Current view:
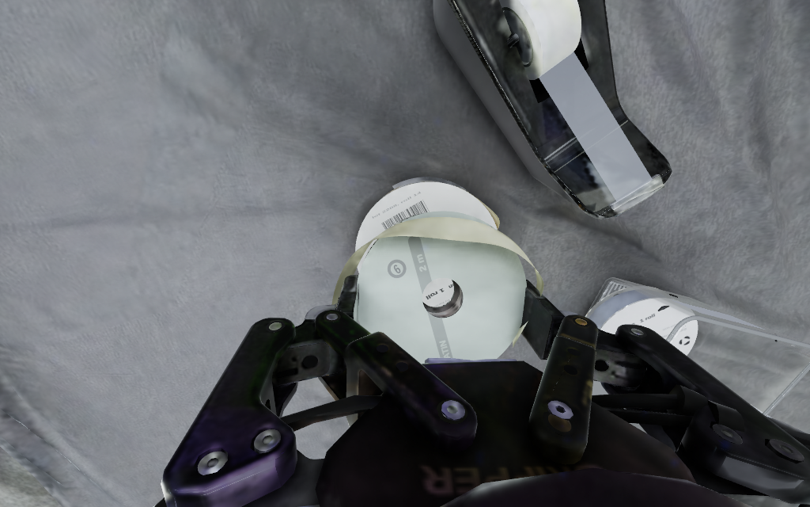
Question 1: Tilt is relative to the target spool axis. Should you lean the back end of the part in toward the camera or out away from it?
away

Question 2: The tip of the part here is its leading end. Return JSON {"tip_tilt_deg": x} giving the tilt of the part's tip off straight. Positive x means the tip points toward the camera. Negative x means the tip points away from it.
{"tip_tilt_deg": -14}

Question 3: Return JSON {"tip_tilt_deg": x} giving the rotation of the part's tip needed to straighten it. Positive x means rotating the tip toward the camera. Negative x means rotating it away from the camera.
{"tip_tilt_deg": 14}

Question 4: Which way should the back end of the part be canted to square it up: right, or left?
It should be canted left.

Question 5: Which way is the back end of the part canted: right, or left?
It's canted right.
